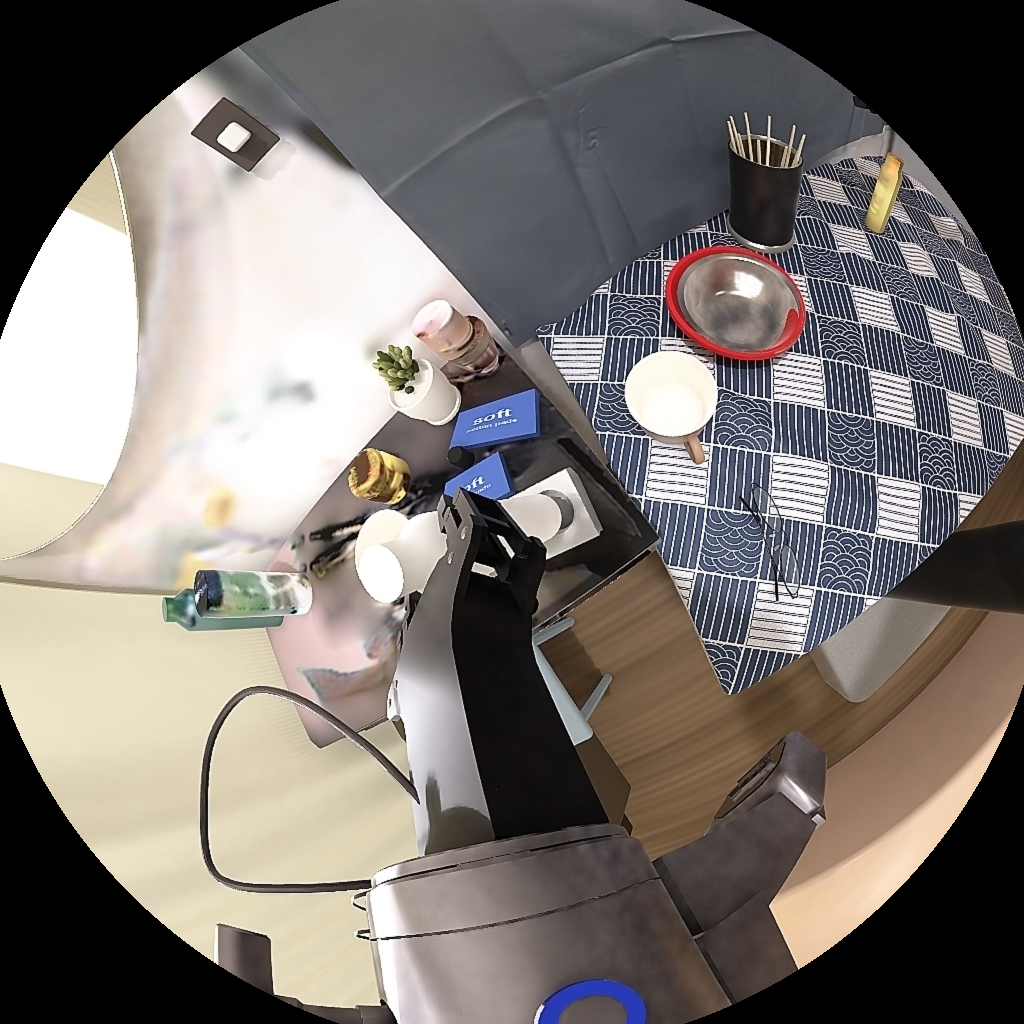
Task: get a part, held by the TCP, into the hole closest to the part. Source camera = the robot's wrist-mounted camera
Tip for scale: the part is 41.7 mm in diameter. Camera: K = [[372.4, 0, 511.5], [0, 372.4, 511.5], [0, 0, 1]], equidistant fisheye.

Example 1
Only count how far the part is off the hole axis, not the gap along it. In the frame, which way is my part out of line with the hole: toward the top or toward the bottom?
bottom
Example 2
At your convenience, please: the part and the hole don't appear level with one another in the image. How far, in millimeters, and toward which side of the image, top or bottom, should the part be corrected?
Toward the top, 2 mm
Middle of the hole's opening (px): (551, 512)
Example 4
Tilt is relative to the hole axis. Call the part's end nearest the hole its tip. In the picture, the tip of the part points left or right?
right
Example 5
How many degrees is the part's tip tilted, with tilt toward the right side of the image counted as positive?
6°
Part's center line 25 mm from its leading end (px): (529, 521)
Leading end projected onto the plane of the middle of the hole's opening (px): (542, 514)
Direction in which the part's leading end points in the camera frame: [0.37, -0.10, 0.92]
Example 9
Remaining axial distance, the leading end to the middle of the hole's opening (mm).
Hard to tell when looking along the axis: roughly 6 to 42 mm. A look from the side would help.
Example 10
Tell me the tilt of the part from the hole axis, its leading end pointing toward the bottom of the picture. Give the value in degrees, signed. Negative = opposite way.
3
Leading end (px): (538, 517)
